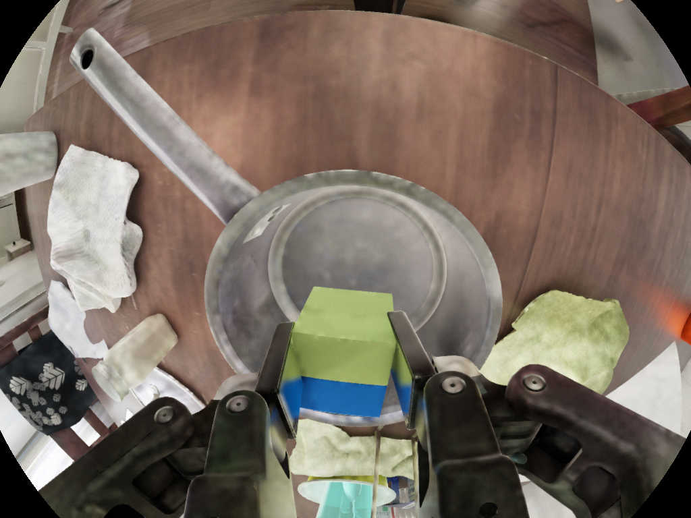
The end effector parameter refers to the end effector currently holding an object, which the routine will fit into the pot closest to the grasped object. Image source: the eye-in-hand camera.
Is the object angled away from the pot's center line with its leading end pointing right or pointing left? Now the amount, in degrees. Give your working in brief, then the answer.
Leading end at (349, 330)
30 mm back along its center line: (341, 379)
If it were straight, that would be at (342, 379)
The difference has a component of 1.5 px left
At about 2.88 px/mm, that's 1.5 / 2.88 = 0.5 mm
Its tail end leans asin(0.5 / 30) = 1° that way, so its leading end points right
=> 1° right
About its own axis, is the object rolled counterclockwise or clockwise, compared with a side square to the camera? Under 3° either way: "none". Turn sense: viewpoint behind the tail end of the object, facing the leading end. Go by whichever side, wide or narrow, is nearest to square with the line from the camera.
Counterclockwise
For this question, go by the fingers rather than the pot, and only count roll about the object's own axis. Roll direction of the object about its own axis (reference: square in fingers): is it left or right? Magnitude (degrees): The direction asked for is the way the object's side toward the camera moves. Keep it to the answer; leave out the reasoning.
8° right
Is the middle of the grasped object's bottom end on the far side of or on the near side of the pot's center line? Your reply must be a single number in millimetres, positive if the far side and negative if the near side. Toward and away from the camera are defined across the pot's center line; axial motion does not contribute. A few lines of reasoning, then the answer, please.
Leading end at (349, 330), pot at (347, 338)
Gap along the axis ≈ 7.2 mm
Pushed straight in, it lands at (351, 321)
Its miss has a component of 17.8 px to the near side
Scale that way ≈ 1.69 px/mm
Offset = 17.8 / 1.69 = 10.5 mm
=> -10.5
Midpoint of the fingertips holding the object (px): (343, 338)
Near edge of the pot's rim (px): (368, 181)
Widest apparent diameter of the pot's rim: 286 px
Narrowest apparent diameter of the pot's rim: 241 px
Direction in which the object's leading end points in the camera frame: [0.11, -0.35, 0.93]
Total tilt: 1°
